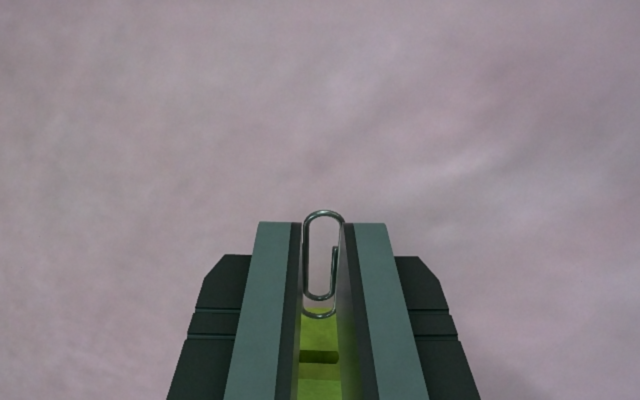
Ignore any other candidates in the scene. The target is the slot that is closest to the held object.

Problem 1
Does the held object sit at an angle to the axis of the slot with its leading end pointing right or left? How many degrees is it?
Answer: 12 degrees left
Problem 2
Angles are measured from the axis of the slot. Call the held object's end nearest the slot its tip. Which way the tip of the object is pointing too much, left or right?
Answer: It points too much to the left.
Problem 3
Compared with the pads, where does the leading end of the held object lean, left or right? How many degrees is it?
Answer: 0 degrees
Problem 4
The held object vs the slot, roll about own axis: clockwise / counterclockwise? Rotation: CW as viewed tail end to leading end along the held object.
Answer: Counterclockwise
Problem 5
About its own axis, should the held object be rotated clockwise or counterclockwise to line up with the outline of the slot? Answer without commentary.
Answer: Clockwise
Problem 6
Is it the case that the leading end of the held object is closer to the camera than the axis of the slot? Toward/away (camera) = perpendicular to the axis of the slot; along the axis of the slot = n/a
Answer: No
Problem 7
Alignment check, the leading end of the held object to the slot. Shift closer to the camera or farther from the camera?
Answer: Closer
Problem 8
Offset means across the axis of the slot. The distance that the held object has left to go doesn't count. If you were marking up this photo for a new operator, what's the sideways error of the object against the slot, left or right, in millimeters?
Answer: Right, 3 mm
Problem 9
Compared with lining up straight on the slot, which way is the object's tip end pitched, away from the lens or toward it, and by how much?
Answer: Away from the lens, 5°
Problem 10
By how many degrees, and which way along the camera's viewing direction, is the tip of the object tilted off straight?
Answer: 5° away from the camera
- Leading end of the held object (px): [317, 318]
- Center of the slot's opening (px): [316, 356]
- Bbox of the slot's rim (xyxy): [294, 349, 339, 364]
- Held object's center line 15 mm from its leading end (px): [320, 267]
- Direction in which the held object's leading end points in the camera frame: [-0.03, 0.77, 0.64]
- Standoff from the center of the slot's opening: 9 mm
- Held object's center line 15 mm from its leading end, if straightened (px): [300, 268]
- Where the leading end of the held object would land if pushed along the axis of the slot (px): [326, 343]
